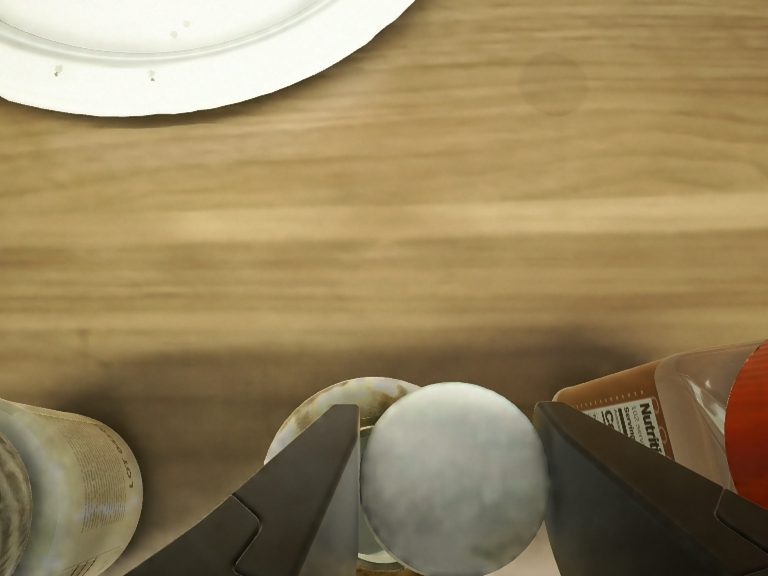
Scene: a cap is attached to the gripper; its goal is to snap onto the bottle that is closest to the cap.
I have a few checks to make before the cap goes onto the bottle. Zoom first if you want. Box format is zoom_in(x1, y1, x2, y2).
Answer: zoom_in(230, 186, 620, 576)
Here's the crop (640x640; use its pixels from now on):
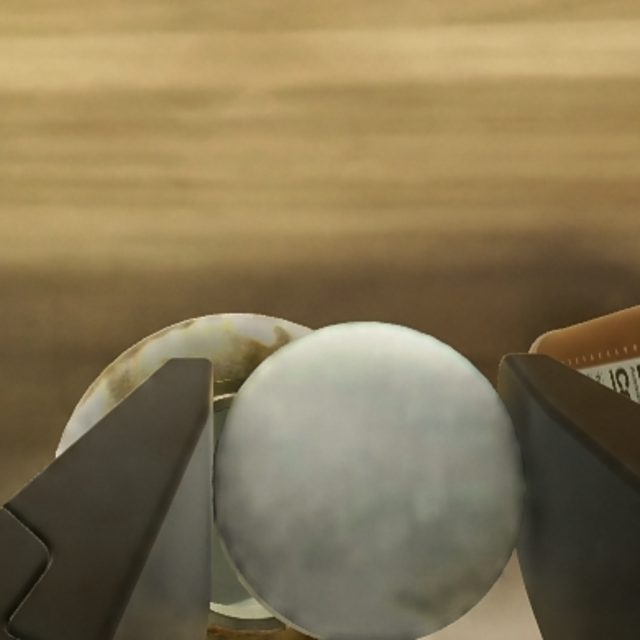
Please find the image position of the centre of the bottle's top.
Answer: (253, 510)
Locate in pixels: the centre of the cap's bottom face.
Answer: (358, 485)
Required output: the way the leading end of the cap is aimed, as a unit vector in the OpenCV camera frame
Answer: [0.00, 0.32, 0.95]
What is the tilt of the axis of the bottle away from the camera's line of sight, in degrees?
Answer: 5
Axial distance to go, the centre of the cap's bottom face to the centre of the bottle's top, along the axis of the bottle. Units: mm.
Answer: Can't tell exactly when looking along the axis: about 0 to 10 mm. A side view would help.
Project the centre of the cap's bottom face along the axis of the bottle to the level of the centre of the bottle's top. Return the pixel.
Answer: (351, 484)
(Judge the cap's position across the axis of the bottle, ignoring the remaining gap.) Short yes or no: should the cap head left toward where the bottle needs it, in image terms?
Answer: Yes
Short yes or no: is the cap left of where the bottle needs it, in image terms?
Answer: No
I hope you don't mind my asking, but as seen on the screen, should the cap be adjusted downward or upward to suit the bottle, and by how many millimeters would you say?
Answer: Downward, 2.3 mm
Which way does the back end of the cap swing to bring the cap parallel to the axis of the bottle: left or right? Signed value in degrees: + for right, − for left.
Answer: +4
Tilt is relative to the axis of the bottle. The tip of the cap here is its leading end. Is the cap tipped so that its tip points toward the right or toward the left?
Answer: Its tip points toward the right.
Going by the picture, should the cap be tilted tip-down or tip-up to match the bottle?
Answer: tip-up
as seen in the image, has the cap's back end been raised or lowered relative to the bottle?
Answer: it's been raised.
